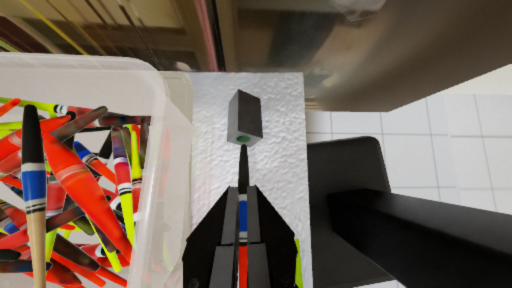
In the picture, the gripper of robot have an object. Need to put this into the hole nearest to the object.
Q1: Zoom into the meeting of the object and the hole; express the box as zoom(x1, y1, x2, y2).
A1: zoom(190, 120, 290, 220)
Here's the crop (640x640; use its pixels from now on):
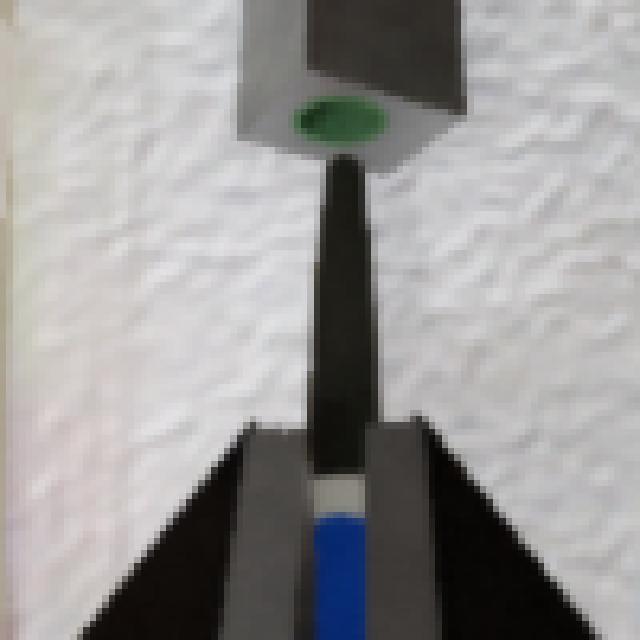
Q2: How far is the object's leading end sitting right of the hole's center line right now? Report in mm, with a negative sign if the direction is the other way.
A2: 0.5
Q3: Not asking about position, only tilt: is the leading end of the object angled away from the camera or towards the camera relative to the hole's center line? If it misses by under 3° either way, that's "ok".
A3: ok
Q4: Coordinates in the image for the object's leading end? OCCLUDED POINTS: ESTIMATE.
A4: (344, 160)
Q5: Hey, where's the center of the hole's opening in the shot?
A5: (340, 121)
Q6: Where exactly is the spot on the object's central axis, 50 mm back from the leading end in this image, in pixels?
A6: (344, 552)
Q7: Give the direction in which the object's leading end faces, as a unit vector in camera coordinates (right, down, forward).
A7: [-0.04, -0.88, 0.47]
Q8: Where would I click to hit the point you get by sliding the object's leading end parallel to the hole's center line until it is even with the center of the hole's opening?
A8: (344, 132)
